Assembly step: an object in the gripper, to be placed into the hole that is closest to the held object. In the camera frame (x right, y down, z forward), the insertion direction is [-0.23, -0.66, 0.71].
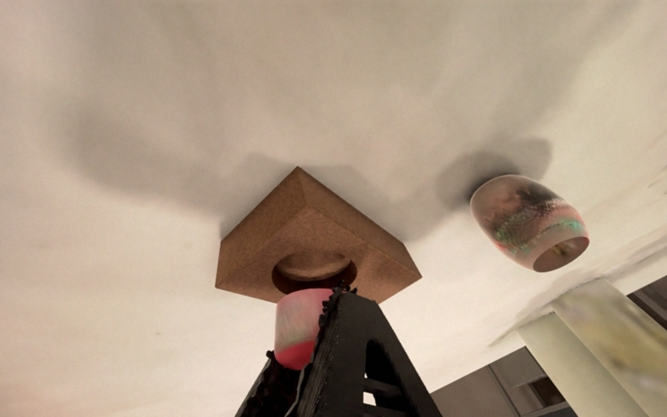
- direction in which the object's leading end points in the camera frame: [-0.13, -0.68, 0.72]
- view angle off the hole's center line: 58°

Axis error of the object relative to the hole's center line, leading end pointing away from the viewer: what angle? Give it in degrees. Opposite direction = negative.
0

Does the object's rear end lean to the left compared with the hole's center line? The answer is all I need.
yes

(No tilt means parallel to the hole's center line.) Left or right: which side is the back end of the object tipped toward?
Left
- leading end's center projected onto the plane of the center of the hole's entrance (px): [315, 277]
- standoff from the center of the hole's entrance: 13 mm
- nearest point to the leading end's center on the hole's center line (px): [322, 311]
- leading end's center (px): [322, 311]
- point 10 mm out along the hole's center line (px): [320, 301]
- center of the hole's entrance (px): [315, 276]
